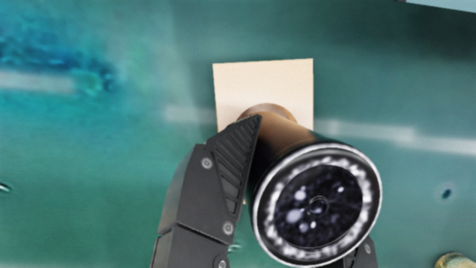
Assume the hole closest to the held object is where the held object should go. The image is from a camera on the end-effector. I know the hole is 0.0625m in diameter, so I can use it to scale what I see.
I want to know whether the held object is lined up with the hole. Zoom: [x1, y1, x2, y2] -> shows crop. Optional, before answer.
[180, 30, 350, 200]
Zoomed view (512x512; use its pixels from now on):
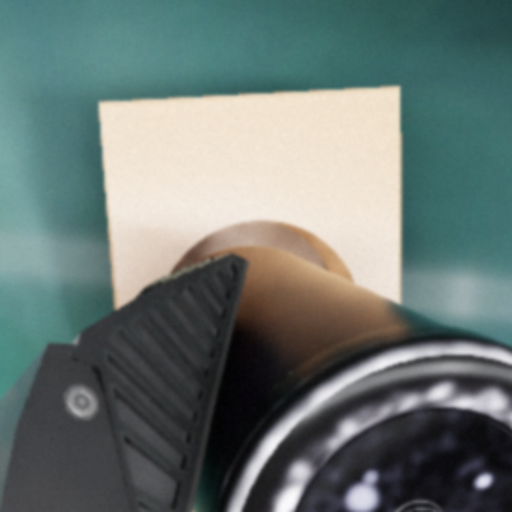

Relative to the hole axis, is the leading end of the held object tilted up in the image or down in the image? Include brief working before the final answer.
Leading end at [245, 348]
50 mm back along its center line: [306, 416]
If it were straight, that would be at [287, 399]
The difference has a component of 18.1 px down in the image
At about 4.42 px/mm, that's 18.1 / 4.42 = 4.1 mm
Its tail end leans asin(4.1 / 50) = 5° that way, so its leading end points up in the image
So: up

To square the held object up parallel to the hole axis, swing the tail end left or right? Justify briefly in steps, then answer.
Leading end at [245, 348]
50 mm back along its center line: [306, 416]
If it were straight, that would be at [287, 399]
The difference has a component of 20.7 px right
At about 4.49 px/mm, that's 20.7 / 4.49 = 4.6 mm
Its tail end leans asin(4.6 / 50) = 5° that way, so its leading end points left
So: left

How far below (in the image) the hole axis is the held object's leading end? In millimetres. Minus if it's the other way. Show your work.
Leading end at [245, 348], hole at [259, 326]
Gap along the axis ≈ 5.1 mm
Pushed straight in, it lands at [241, 345]
Its miss has a component of 18.8 px down in the image
Scale that way ≈ 3.28 px/mm
Offset = 18.8 / 3.28 = 5.7 mm
So: 5.7

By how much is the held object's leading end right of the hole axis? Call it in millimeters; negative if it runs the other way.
-5.3

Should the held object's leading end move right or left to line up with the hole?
right
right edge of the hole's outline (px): [361, 324]
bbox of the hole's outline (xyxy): [155, 220, 361, 426]
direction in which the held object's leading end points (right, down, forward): [-0.17, -0.24, 0.95]
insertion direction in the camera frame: [-0.08, -0.17, 0.98]
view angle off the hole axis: 16°
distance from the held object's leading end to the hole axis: 7.8 mm
